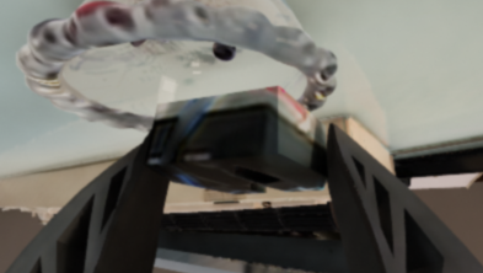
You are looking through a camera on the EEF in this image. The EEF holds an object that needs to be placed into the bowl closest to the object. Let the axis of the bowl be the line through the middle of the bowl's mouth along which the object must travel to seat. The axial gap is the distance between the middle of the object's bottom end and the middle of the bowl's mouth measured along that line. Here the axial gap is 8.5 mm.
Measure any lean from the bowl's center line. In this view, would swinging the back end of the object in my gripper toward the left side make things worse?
Yes
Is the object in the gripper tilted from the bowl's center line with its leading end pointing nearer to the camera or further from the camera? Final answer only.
further
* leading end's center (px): [251, 129]
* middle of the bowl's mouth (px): [198, 106]
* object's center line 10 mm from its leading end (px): [251, 159]
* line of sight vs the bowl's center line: 72°
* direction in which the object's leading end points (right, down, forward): [0.00, -0.92, 0.39]
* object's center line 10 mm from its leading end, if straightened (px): [252, 160]
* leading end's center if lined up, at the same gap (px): [197, 131]
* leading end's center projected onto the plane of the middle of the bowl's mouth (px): [250, 105]
